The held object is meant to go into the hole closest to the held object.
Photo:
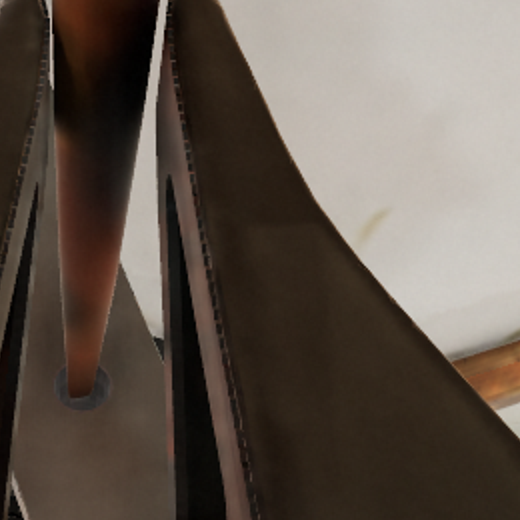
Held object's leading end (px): (80, 396)
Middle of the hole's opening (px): (82, 386)
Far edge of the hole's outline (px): (83, 361)
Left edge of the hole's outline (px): (54, 384)
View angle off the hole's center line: 16.4°
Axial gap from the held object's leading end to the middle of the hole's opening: 1 mm
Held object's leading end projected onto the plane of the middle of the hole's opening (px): (80, 398)
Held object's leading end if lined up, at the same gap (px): (82, 383)
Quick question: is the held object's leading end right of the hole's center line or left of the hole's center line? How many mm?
0 mm
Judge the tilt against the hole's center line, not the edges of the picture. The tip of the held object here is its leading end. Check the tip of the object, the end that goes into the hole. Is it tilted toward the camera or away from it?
Toward the camera
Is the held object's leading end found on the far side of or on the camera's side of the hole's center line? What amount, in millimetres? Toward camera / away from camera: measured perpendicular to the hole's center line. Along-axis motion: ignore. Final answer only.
Camera's side, 2 mm
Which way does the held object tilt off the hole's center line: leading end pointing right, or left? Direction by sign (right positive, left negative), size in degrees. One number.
-0.5
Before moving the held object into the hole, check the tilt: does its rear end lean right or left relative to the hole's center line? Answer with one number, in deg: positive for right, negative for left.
+0.5
